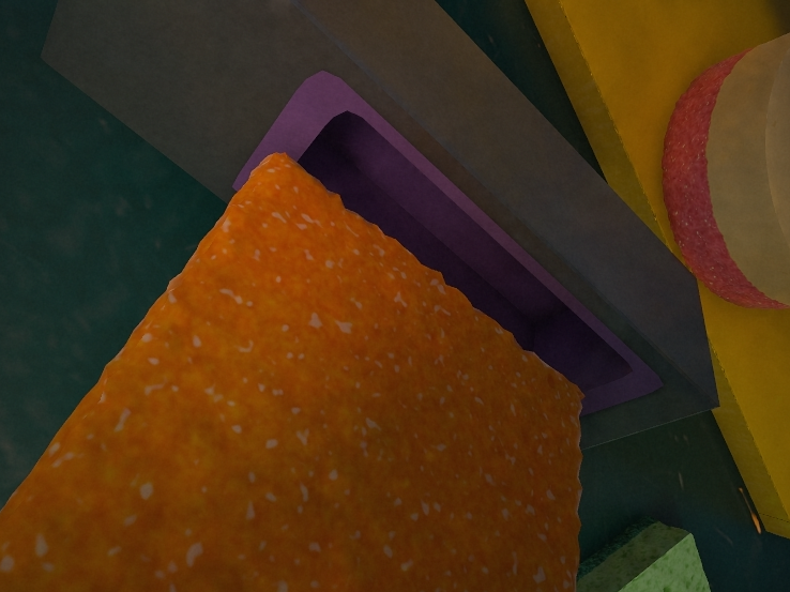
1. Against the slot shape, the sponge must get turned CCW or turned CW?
CW
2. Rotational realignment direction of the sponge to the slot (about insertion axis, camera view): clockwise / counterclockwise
clockwise
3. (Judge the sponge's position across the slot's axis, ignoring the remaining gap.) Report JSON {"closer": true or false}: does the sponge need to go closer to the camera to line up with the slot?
{"closer": false}
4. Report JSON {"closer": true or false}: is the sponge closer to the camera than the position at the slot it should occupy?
{"closer": true}
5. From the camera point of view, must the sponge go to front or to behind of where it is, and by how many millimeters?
To behind, 2.7 mm
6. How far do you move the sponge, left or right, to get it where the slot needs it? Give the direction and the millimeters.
7.0 mm right
